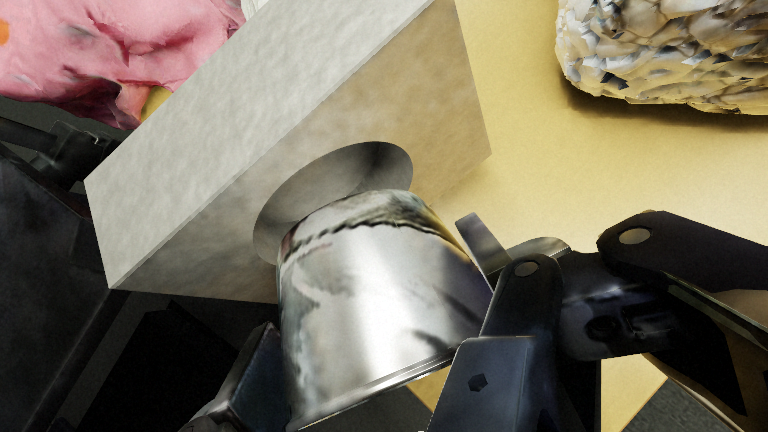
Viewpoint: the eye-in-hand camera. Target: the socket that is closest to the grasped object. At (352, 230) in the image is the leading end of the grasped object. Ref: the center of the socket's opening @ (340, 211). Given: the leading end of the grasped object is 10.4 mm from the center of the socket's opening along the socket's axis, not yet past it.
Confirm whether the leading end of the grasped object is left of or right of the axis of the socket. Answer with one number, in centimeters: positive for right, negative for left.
0.00

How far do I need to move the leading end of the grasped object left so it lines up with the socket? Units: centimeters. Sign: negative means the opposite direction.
0.00

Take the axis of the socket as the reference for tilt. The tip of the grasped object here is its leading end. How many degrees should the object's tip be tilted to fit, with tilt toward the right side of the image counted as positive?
-11.3°

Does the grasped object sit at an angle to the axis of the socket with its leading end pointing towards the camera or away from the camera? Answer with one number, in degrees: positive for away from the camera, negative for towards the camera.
-2.4

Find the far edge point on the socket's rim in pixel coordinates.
(360, 242)

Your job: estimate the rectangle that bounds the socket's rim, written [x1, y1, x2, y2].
[252, 141, 412, 266]

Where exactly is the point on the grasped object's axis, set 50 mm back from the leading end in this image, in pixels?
(403, 362)

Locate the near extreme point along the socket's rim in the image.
(308, 163)

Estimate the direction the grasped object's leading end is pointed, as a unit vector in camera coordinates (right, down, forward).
[-0.36, -0.83, 0.42]

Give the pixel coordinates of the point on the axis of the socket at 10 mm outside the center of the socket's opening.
(352, 230)

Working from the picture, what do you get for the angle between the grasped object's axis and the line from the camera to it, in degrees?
65.7°

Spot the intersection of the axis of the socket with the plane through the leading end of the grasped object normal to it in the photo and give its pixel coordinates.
(353, 231)

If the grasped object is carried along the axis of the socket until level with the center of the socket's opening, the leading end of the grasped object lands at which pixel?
(340, 211)
